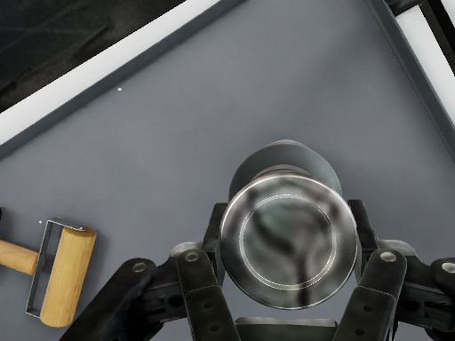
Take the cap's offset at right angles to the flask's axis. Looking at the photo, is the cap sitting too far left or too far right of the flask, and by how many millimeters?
Too far right, 2.2 mm
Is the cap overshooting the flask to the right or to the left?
right
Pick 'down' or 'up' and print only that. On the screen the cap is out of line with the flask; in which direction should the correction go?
up
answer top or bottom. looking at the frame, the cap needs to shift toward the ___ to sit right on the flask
top
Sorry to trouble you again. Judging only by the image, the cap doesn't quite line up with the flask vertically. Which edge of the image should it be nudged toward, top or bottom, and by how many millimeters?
Top, 2.5 mm
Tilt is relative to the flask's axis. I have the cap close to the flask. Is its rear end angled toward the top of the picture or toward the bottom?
Top
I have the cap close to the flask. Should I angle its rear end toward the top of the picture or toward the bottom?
Bottom
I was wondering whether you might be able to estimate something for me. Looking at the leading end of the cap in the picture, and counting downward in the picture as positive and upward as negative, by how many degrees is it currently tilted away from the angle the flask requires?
+3°
